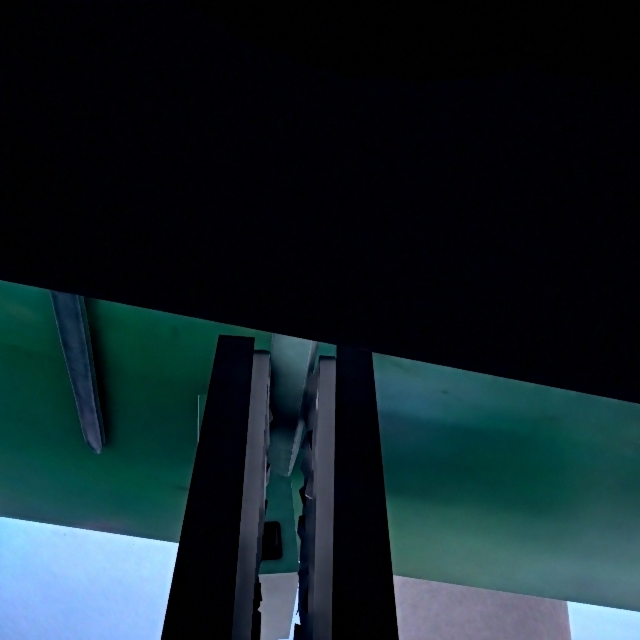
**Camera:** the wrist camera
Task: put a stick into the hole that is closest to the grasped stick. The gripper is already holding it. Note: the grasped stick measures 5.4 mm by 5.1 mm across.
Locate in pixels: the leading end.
[278, 459]
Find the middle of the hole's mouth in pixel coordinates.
[261, 540]
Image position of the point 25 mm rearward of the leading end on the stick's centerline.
[292, 361]
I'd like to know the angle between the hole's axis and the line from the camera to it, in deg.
27.5°
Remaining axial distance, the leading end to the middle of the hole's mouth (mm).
28 mm
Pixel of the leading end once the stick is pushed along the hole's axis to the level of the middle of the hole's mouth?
[270, 544]
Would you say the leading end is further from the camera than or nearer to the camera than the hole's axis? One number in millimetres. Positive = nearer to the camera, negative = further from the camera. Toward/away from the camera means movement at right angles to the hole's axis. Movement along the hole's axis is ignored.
1
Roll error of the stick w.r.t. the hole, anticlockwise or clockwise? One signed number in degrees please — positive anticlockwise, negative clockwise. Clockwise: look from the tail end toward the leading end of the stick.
-21.5
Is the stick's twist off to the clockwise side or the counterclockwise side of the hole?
clockwise
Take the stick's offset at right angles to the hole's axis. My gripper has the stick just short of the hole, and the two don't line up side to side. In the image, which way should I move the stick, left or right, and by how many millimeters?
Left, 2 mm
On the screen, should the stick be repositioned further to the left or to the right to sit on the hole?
It should be repositioned further to the left.
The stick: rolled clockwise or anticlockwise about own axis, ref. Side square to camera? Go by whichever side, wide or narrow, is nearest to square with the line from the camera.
Clockwise
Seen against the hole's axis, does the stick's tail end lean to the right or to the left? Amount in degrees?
Right, 1.3°
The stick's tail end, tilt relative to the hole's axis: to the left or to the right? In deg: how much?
Right, 1.3°
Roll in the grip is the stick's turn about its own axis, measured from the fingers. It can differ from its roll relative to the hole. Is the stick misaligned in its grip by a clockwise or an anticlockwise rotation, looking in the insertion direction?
Clockwise
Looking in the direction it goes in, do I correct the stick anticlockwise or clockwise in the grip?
anticlockwise
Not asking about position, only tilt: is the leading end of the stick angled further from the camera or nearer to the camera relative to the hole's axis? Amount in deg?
Further, 4.1°
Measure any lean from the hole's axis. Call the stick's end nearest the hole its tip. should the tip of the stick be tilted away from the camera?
no
